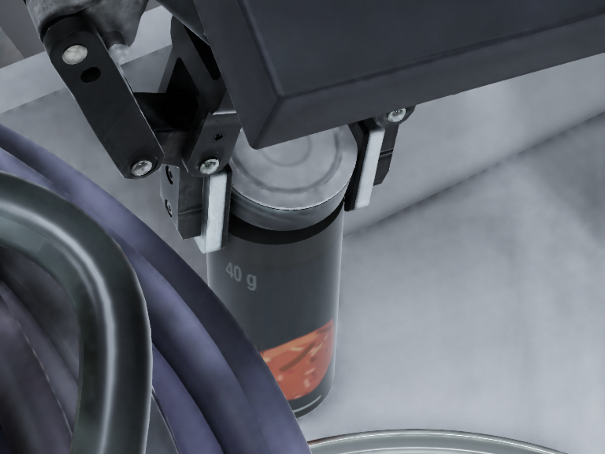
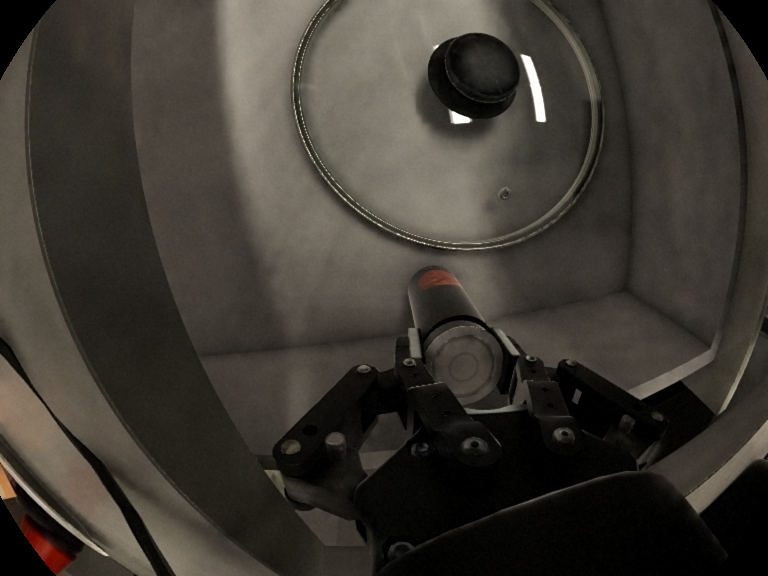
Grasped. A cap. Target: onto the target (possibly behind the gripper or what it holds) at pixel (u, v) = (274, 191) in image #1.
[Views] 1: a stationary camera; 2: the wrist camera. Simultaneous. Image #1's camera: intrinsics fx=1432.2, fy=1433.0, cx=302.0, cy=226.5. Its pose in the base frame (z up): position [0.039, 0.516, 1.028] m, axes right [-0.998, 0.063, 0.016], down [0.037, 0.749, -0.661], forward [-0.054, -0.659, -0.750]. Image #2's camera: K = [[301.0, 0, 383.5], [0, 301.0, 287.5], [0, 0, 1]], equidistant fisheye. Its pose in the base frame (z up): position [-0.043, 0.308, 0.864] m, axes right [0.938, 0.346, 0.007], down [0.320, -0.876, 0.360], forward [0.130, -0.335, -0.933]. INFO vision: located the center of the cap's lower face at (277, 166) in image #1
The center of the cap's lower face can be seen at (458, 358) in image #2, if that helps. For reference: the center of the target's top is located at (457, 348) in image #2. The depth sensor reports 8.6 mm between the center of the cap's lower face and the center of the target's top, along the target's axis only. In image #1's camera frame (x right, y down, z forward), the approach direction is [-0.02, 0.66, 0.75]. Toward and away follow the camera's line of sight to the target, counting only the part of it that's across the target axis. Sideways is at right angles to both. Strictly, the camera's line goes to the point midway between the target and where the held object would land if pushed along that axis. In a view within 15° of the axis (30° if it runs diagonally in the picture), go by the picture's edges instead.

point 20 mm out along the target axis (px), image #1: (274, 141)
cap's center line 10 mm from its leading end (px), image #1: (283, 148)
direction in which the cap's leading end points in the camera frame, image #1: [-0.16, 0.46, 0.87]
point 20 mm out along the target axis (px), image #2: (466, 370)
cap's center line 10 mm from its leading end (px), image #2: (462, 365)
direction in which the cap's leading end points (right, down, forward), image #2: [0.03, -0.09, 1.00]
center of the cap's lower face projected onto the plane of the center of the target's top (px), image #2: (454, 349)
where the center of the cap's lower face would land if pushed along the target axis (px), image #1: (277, 187)
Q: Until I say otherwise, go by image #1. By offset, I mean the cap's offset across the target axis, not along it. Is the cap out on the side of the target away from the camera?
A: Yes
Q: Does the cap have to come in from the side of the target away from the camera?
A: Yes
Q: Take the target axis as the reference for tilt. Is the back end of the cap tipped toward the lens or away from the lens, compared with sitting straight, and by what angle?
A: Toward the lens, 14°
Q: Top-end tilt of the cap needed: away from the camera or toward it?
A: The top end needs tilting 14° away from the camera.
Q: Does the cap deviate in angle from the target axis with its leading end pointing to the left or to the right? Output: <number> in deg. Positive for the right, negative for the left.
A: -8
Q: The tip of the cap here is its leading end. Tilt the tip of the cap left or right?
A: Right
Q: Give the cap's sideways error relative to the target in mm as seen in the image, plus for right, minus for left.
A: +1.1 mm
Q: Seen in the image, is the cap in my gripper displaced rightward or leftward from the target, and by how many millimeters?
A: Rightward, 1.1 mm
